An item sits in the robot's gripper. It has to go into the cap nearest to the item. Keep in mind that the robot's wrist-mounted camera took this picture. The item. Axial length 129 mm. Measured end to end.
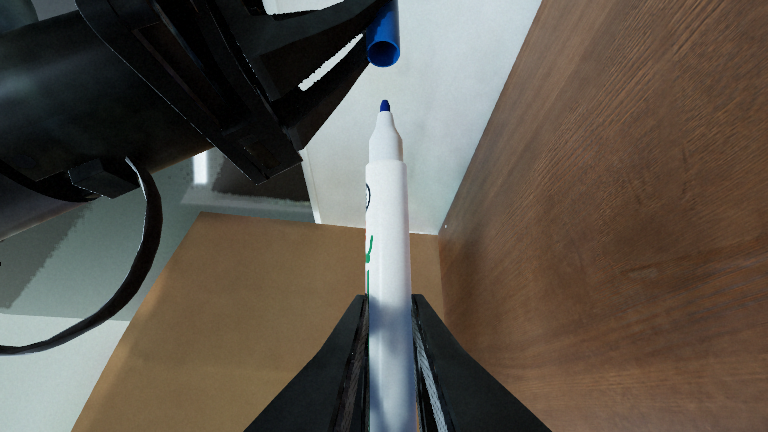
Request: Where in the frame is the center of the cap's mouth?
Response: x=383, y=54

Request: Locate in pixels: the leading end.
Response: x=384, y=99

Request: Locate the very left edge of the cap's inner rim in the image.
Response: x=368, y=54

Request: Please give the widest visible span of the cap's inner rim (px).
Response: 30

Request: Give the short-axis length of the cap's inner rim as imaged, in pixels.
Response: 25

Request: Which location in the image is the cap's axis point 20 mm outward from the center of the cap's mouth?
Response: x=383, y=91

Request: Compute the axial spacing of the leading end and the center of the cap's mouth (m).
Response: 0.0300

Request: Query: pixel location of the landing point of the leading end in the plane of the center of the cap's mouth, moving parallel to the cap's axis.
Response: x=384, y=39

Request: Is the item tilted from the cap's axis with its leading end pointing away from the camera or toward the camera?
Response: Toward

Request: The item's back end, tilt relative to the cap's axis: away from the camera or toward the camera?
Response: Away

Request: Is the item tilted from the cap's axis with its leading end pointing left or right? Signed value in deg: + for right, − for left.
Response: -1

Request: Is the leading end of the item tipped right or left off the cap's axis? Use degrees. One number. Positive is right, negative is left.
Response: -1

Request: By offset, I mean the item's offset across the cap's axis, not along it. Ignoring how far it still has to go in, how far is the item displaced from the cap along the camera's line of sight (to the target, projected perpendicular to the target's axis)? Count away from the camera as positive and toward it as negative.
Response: -7.4 mm

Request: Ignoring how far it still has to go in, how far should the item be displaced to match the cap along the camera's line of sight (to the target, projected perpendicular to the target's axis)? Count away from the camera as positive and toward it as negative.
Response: +7.4 mm
